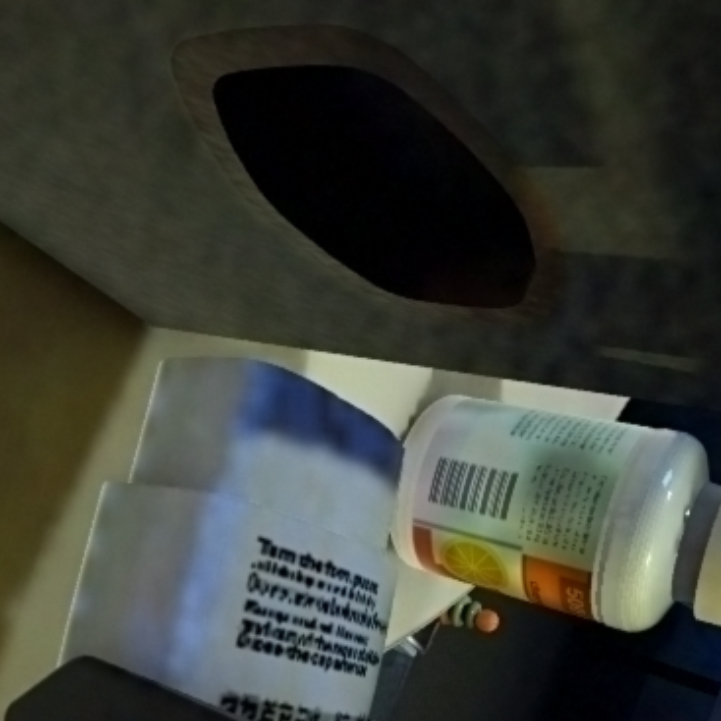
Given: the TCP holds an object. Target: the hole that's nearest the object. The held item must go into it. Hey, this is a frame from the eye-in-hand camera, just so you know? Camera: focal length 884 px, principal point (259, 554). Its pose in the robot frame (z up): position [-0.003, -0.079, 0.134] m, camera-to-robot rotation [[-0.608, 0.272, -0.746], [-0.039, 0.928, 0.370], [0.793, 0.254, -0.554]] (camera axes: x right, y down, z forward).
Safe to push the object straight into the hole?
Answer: No. Swing the object's tail end 6 degrees left and 4 degrees away from the camera, pivoting on its leading end. Move the object 2 mm right and 25 mm toward the camera. Then slide it straight in.
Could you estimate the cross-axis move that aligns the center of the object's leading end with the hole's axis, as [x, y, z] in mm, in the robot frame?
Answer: [17.0, -9.5, 15.6]
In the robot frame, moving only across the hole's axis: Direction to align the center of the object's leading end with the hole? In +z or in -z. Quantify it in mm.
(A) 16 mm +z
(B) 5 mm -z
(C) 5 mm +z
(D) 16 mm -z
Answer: A
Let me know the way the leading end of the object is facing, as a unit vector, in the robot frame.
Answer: [-0.48, -0.87, -0.13]
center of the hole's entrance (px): (385, 210)
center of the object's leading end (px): (292, 419)
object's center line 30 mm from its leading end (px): (239, 651)
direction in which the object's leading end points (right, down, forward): [0.22, -0.97, 0.11]
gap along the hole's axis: 18 mm
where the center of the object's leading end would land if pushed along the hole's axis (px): (338, 287)
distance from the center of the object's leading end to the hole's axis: 25 mm
